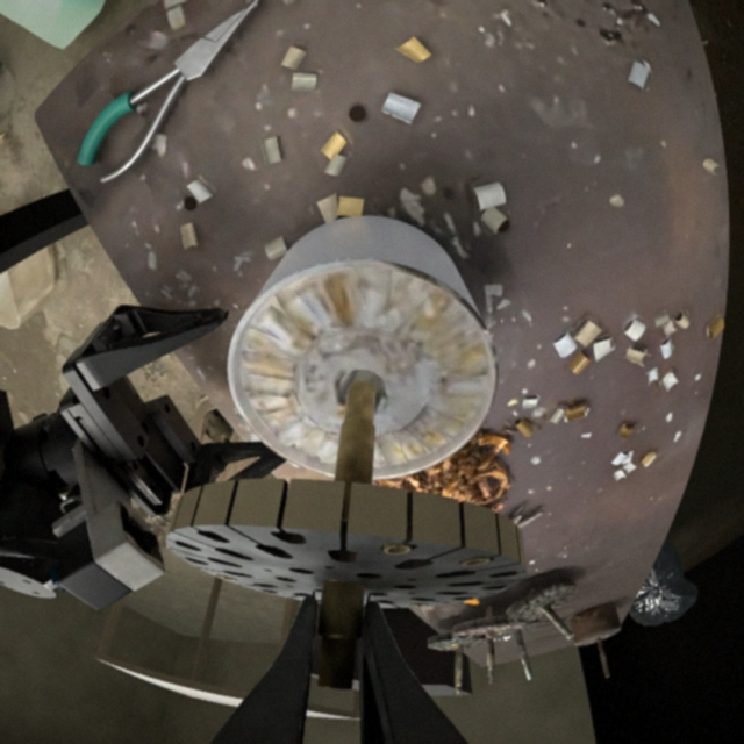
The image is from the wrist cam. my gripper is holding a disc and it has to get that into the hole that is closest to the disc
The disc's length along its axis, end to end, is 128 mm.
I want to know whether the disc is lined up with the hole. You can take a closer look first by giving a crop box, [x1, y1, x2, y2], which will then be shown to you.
[280, 310, 450, 480]
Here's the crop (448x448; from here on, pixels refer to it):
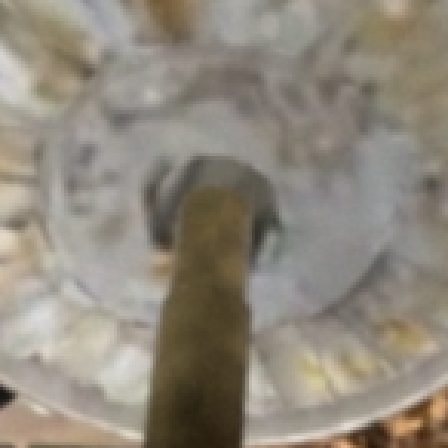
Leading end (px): (215, 209)
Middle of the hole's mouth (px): (215, 214)
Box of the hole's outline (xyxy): [147, 157, 284, 266]
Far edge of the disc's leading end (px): (214, 232)
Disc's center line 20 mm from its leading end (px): (206, 301)
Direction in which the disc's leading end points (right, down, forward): [0.06, -0.74, 0.67]
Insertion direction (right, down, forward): [0.02, -0.58, 0.82]
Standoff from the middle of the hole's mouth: 2.1 mm
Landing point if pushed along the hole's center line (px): (216, 202)

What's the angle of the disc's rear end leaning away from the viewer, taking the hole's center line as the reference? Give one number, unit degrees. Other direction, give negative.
+13

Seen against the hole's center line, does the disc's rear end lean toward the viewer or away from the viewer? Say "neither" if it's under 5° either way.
Away

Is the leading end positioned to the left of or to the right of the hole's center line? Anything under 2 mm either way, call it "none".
none

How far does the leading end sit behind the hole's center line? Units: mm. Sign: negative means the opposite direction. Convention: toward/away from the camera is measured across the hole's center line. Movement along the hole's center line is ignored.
-2.7
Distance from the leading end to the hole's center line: 2.7 mm
